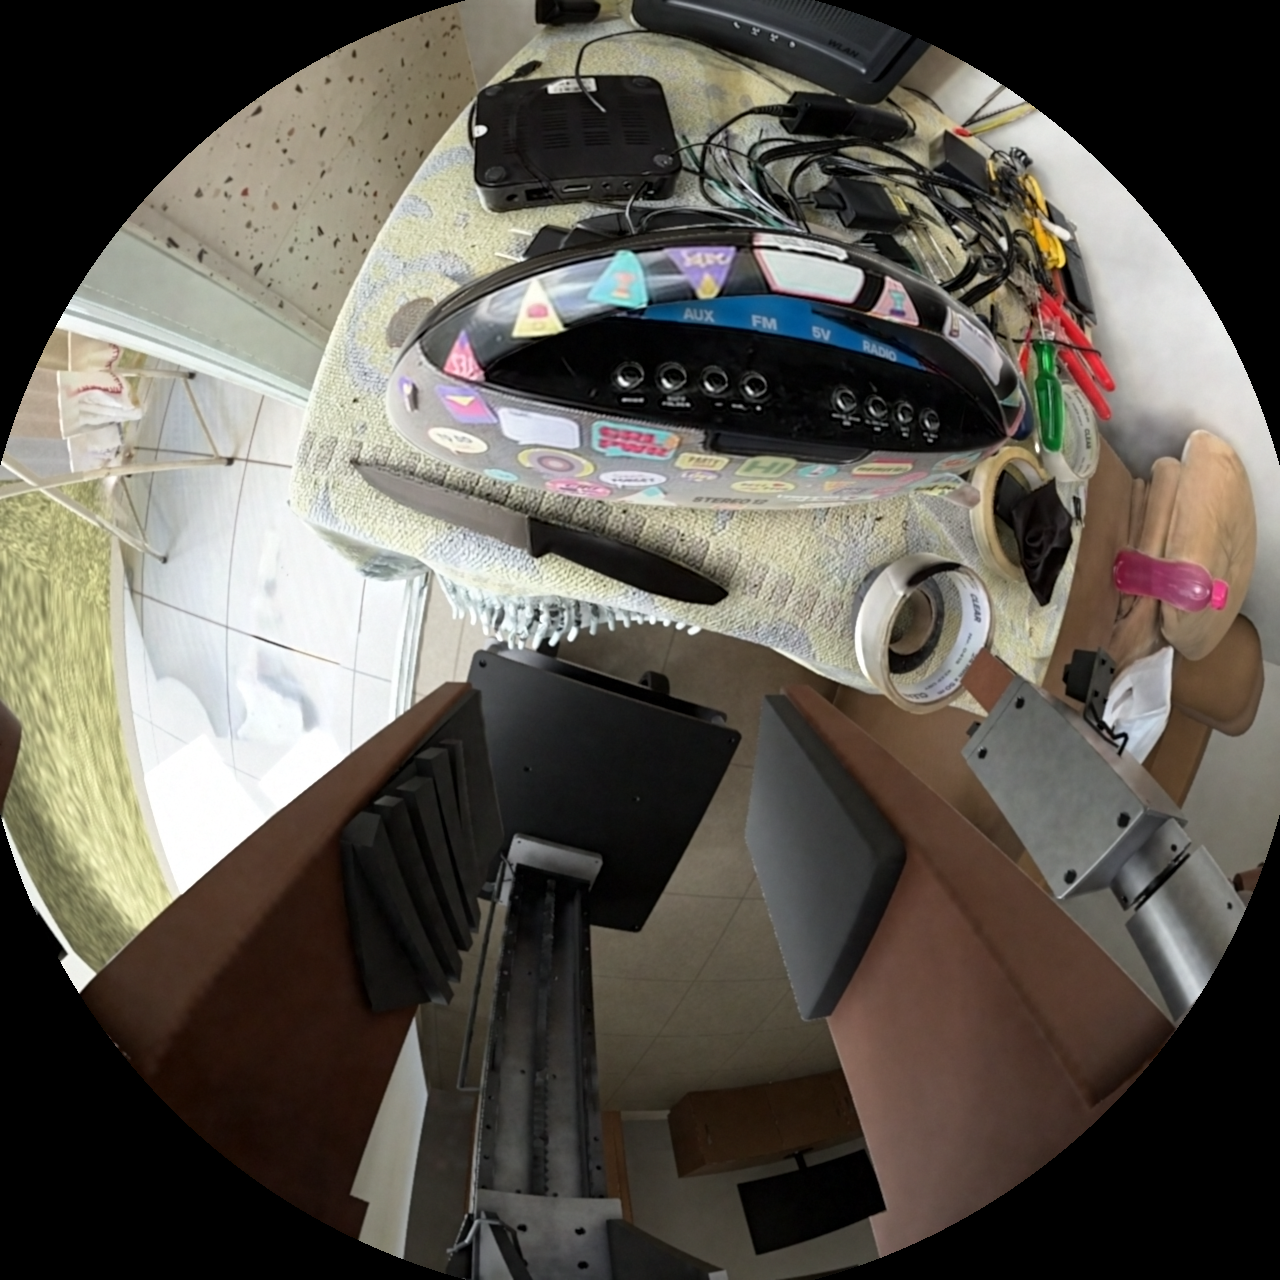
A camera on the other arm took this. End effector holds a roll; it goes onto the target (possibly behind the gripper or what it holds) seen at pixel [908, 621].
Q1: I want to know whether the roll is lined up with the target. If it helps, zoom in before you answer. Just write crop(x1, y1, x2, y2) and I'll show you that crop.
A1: crop(800, 510, 1040, 750)
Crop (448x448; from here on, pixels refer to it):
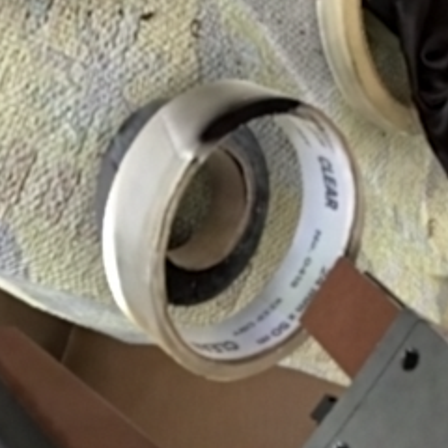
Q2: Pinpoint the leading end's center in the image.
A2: (217, 214)
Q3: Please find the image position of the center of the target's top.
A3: (202, 207)
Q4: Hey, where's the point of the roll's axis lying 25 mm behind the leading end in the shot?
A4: (263, 239)
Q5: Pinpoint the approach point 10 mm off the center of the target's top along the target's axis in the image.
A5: (220, 213)
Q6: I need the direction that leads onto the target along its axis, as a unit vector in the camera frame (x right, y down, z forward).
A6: [-0.11, -0.23, 0.97]
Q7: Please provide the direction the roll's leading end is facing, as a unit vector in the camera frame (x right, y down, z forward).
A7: [-0.08, -0.33, 0.94]
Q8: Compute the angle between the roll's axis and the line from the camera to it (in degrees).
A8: 43°
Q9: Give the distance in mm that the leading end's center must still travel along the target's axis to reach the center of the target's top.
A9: 8.2 mm
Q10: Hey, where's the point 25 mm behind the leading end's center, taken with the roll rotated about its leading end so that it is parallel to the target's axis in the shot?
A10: (265, 231)
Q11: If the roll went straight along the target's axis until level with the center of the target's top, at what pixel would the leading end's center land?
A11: (203, 209)
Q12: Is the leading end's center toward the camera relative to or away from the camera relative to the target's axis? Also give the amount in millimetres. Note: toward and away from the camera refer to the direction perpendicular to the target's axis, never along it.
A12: away, 0.5 mm
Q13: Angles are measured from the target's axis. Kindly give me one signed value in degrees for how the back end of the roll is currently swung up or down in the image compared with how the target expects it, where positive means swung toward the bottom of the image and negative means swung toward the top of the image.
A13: +6°
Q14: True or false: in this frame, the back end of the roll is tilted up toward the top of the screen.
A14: False
